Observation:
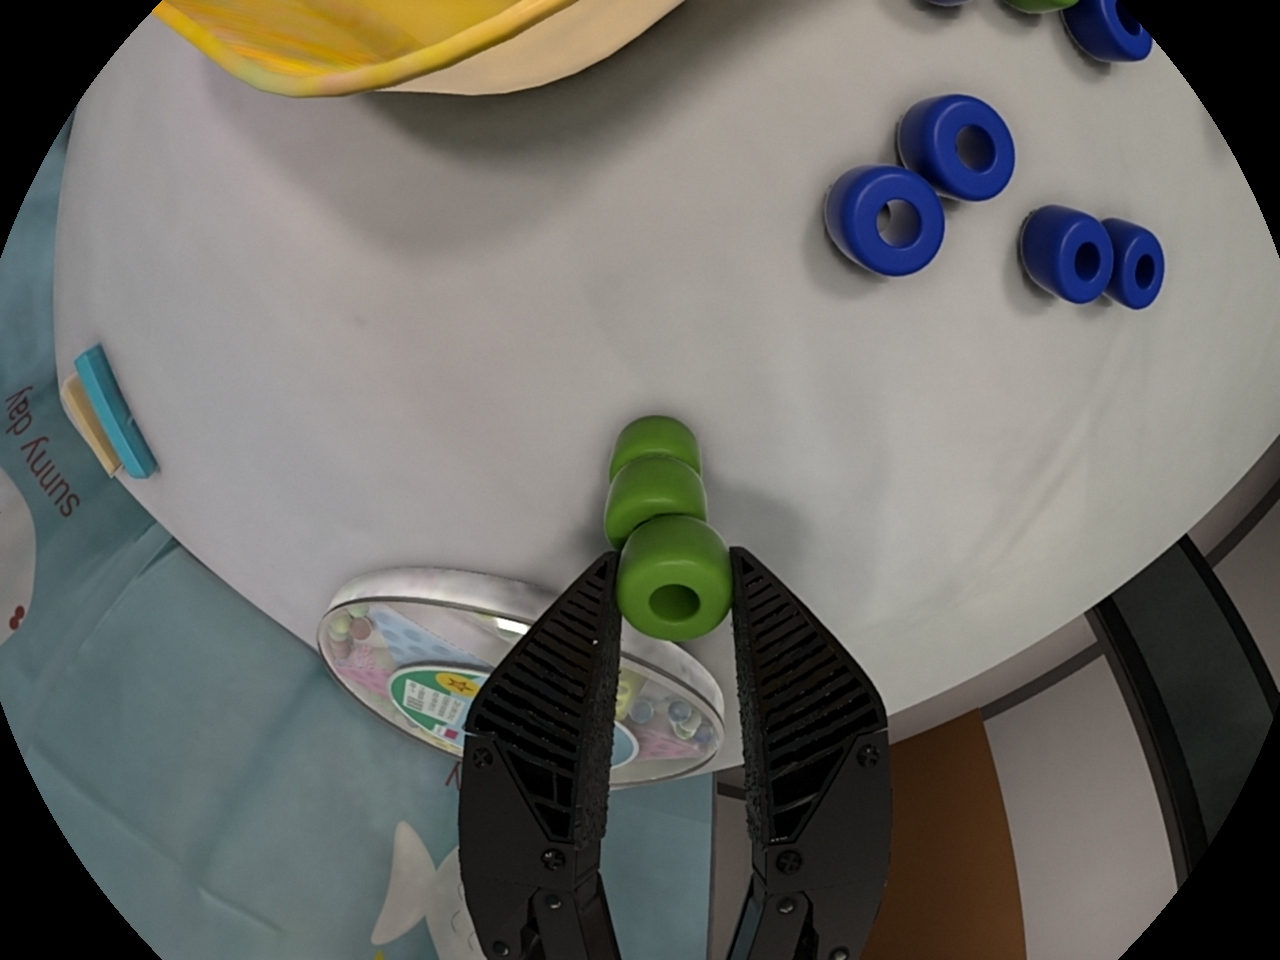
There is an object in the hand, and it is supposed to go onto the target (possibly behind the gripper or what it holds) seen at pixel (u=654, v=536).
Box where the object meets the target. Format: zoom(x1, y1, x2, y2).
zoom(540, 440, 760, 660)
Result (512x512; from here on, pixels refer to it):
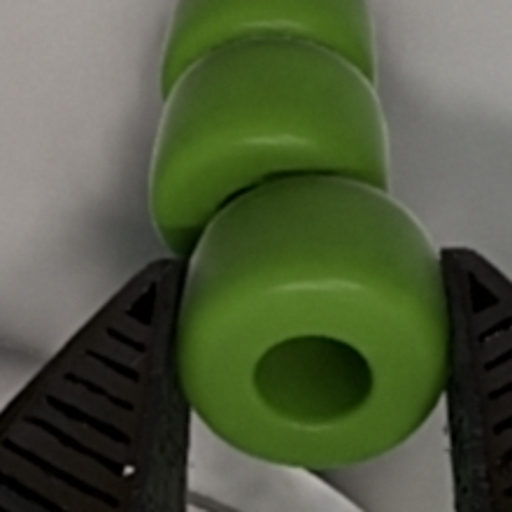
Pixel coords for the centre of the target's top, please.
[266, 224]
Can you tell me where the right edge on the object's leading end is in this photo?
[433, 275]
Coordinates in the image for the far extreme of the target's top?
[264, 301]
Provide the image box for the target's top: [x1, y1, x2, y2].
[153, 138, 380, 299]
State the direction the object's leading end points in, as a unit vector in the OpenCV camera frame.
[0.08, -0.44, 0.89]
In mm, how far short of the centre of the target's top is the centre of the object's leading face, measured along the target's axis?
4 mm
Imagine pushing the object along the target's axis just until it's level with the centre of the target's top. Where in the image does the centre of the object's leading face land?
[316, 247]
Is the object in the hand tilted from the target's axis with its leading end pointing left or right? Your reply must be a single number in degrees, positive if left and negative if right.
0
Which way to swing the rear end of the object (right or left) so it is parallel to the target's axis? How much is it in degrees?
0°
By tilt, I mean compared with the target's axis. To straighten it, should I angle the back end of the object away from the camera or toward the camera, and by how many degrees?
Away from the camera, 12 degrees
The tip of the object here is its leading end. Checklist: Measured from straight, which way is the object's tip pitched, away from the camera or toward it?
The tip is pitched 12° away from the camera.
